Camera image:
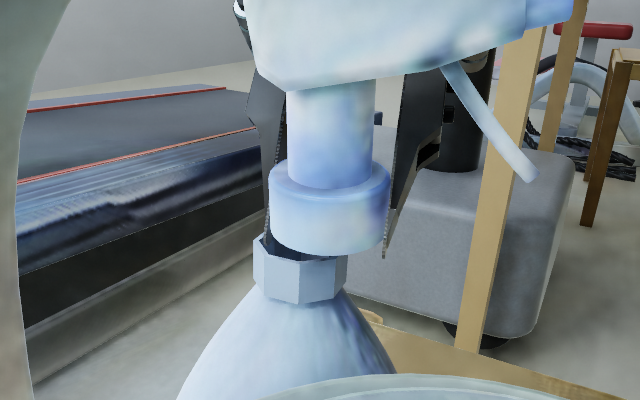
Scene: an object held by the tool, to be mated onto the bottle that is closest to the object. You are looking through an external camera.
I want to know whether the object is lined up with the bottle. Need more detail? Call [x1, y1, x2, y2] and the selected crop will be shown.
[130, 0, 510, 380]
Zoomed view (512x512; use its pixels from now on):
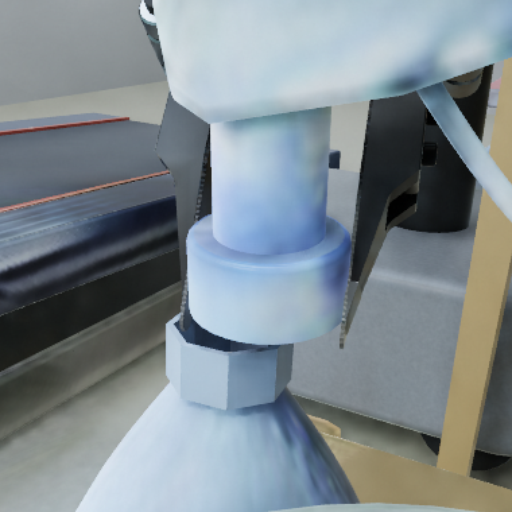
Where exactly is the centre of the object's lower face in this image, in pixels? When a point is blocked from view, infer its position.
(268, 303)
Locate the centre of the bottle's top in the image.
(230, 326)
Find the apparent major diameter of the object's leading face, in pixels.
157 px
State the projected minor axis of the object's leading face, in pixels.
75 px
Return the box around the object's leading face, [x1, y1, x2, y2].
[189, 269, 346, 344]
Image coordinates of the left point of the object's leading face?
(189, 302)
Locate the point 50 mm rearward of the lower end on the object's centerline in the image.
(271, 53)
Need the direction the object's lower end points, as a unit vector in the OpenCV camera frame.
[-0.01, 0.90, 0.43]
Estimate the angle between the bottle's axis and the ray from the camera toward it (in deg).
64.7°
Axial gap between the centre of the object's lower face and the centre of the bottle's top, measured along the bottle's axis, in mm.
6.7 mm
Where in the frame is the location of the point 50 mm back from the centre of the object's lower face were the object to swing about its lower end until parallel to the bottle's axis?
(281, 50)
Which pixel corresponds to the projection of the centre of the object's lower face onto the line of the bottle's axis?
(231, 297)
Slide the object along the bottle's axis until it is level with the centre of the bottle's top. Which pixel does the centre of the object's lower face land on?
(266, 333)
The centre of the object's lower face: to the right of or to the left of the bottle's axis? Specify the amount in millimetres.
Right, 7.6 mm
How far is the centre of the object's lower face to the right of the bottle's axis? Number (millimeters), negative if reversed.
7.6
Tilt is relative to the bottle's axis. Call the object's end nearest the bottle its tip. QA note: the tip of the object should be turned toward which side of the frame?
Left
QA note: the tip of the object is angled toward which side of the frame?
Right
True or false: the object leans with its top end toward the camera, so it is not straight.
True
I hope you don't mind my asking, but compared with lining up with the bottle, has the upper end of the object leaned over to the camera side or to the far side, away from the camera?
Camera side
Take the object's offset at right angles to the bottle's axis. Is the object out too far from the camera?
No
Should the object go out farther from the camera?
Yes
